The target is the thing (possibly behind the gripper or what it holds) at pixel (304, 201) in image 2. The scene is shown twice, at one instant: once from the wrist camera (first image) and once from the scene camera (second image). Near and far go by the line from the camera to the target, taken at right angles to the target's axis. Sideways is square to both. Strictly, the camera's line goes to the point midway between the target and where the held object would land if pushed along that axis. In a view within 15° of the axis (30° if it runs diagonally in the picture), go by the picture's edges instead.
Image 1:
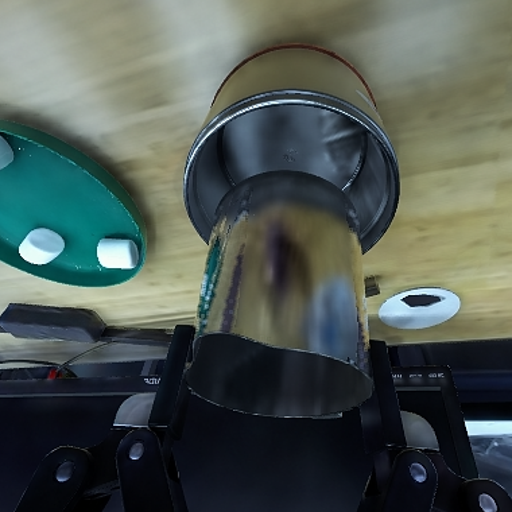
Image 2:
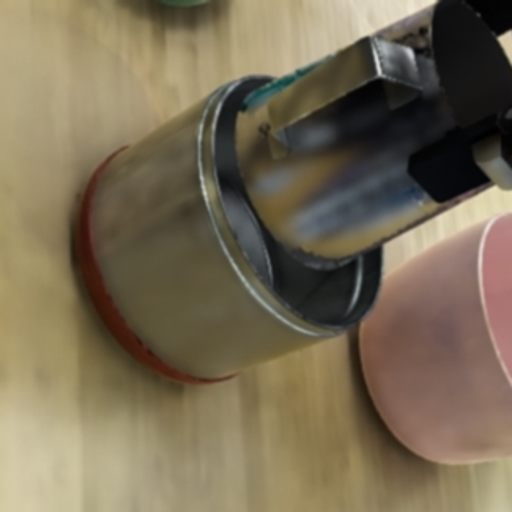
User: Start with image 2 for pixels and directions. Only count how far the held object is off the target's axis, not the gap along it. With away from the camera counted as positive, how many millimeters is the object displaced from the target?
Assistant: -6 mm
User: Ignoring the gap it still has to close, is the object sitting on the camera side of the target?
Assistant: Yes
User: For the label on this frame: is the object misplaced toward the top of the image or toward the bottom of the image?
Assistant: Top
